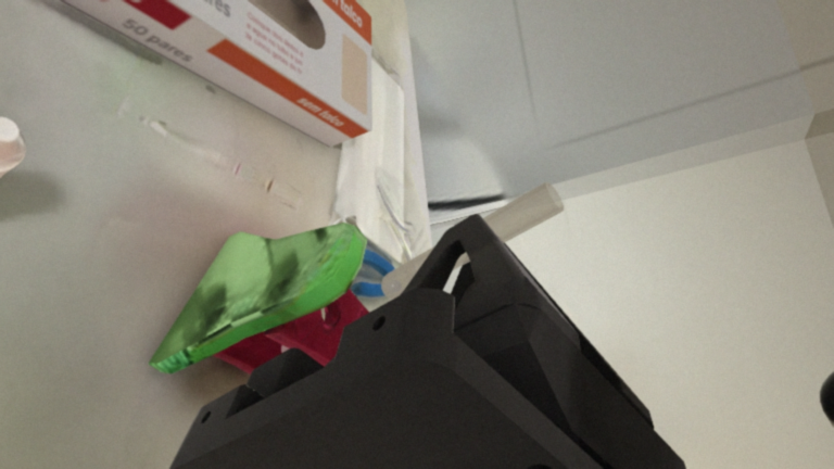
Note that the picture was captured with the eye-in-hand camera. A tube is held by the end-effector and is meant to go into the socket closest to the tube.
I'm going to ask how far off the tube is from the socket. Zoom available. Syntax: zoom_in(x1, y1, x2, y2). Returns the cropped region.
zoom_in(260, 210, 460, 410)
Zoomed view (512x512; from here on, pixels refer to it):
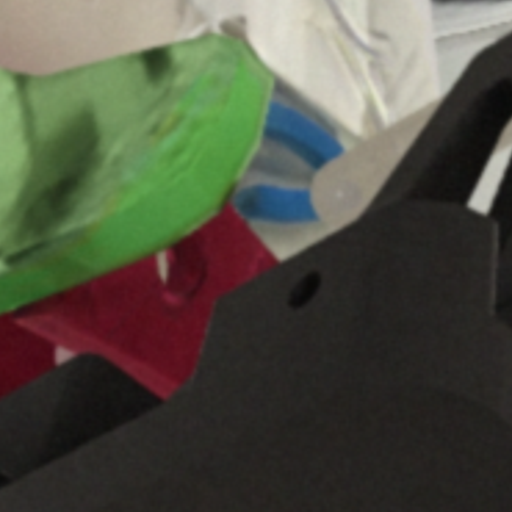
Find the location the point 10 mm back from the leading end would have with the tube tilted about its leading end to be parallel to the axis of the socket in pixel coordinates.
(374, 197)
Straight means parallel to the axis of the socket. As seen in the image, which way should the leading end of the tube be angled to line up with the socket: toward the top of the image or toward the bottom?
top
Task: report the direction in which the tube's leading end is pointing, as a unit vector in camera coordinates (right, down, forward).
[-0.75, 0.46, 0.48]
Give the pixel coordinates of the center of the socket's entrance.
(183, 256)
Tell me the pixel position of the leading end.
(320, 207)
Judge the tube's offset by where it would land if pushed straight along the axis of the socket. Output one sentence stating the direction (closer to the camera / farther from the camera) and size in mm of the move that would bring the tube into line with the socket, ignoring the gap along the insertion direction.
Move it 9.4 mm farther from the camera.
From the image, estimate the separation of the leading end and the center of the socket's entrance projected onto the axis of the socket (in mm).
37.0 mm
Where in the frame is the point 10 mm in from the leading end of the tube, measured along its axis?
(367, 181)
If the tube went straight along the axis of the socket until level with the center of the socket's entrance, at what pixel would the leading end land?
(143, 241)
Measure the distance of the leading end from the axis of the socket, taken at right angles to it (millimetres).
10.1 mm
